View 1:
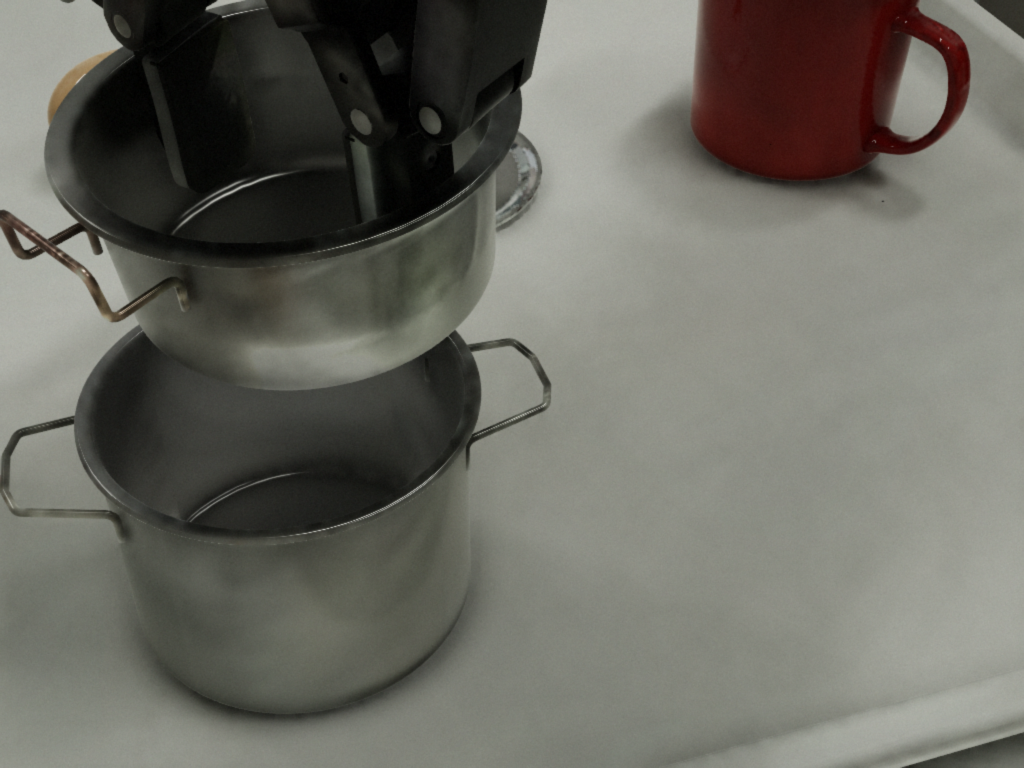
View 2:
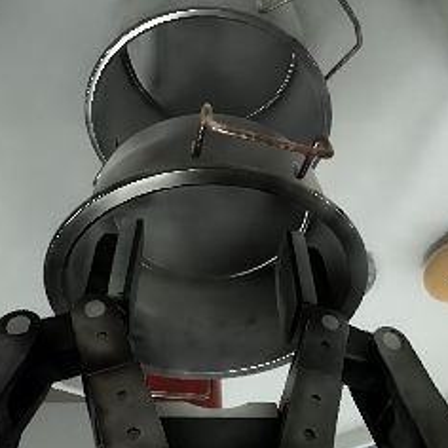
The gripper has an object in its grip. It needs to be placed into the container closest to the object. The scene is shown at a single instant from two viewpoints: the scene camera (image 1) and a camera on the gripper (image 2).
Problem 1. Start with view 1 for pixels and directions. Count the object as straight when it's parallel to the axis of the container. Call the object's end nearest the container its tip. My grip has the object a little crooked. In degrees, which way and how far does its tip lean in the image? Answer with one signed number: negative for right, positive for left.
-3.5°
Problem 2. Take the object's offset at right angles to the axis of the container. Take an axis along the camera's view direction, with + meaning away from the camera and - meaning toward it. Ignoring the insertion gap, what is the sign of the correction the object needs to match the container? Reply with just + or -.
-
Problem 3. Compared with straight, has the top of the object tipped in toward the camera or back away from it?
It has tipped 3.7 degrees in toward the camera.
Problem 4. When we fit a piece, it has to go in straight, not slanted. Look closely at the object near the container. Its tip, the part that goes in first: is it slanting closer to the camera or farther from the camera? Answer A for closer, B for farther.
B
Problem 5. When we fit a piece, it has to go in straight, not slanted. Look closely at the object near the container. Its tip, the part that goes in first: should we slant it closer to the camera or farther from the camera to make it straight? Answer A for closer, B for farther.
A
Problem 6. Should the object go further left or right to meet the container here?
left
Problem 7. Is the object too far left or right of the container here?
right
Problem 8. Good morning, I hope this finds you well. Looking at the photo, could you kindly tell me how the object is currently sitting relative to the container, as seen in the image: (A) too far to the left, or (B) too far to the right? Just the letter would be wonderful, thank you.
B
